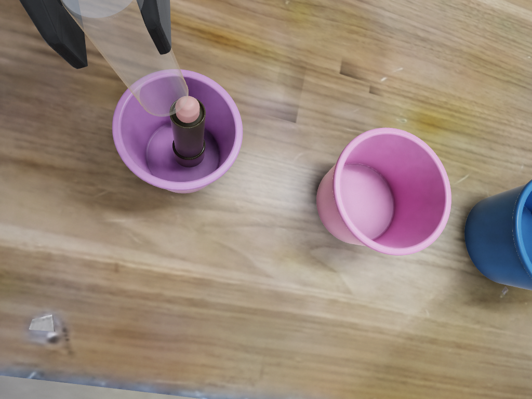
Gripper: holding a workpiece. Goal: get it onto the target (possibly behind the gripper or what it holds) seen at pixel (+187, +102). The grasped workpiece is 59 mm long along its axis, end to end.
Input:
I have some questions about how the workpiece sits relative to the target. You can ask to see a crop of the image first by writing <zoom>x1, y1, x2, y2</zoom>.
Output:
<zoom>120, 50, 220, 150</zoom>
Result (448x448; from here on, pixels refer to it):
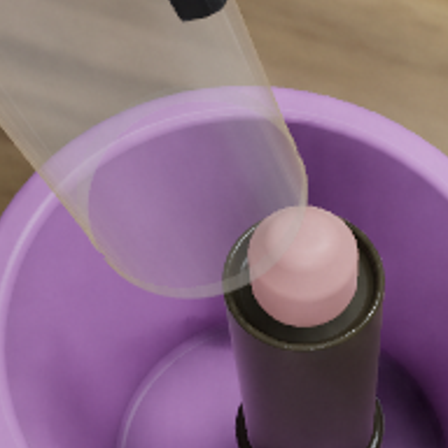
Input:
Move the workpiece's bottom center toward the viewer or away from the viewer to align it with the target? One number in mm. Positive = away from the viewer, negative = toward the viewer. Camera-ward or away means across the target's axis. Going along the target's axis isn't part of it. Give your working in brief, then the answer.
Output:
Bottom at (197, 198), target at (302, 234)
Gap along the axis ≈ 1.7 mm
Pushed straight on, it lands at (199, 207)
Its miss has a component of 34.2 px away from the viewer
Scale that way ≈ 10.01 px/mm
Offset = 34.2 / 10.01 = 3.4 mm
So: -3.4
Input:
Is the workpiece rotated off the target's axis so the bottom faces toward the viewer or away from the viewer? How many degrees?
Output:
1° away
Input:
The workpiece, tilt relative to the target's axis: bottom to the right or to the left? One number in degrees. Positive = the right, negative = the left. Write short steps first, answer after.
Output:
Bottom at (197, 198)
30 mm back along its center line: (86, 18)
If it were straight, that would be at (156, 2)
The difference has a component of 72.3 px to the left
At about 14.49 px/mm, that's 72.3 / 14.49 = 5.0 mm
Its upper end leans asin(5.0 / 30) = 10° that way, so its bottom points to the right
So: 10
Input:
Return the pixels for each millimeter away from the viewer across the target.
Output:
10.0
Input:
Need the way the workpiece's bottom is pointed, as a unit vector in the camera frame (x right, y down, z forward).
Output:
[-0.04, 0.12, 0.99]
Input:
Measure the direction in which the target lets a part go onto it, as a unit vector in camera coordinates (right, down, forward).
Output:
[-0.20, 0.17, 0.97]
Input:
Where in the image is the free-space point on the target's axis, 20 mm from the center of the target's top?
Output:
(294, 123)
